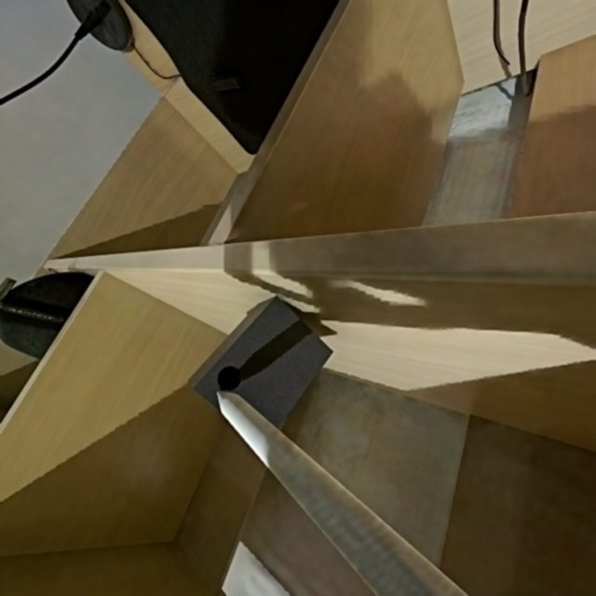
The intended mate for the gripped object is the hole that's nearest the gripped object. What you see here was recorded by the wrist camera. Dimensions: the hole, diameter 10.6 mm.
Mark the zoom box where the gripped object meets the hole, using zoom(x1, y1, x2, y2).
zoom(160, 350, 260, 450)
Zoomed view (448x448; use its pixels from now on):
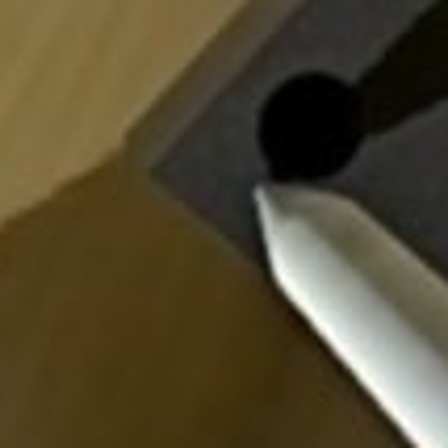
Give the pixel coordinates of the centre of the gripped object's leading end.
[264, 188]
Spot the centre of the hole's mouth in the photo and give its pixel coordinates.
[312, 126]
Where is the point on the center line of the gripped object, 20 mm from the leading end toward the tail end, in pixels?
[334, 260]
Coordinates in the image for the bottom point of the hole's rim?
[310, 182]
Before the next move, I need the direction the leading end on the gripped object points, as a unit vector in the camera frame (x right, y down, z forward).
[-0.52, -0.03, 0.85]
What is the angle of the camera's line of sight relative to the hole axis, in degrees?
13
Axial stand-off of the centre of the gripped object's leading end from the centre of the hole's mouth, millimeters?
Hard to tell from nearly end-on: roughly 0 to 5 mm. A side view would help.
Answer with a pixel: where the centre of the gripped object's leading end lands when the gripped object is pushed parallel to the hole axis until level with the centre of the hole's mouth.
[262, 187]
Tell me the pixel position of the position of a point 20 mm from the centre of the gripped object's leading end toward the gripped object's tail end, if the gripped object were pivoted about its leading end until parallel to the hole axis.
[302, 224]
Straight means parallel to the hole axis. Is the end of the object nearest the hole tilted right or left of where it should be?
left
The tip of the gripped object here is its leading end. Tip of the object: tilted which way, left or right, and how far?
8° to the left
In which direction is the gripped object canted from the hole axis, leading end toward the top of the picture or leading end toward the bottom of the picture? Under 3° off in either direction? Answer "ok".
up
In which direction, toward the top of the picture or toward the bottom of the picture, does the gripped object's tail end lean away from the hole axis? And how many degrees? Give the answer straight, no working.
9° down
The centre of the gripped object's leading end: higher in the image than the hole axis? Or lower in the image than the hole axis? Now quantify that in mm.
5.5 mm lower
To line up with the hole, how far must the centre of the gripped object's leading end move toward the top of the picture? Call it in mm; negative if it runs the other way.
5.5
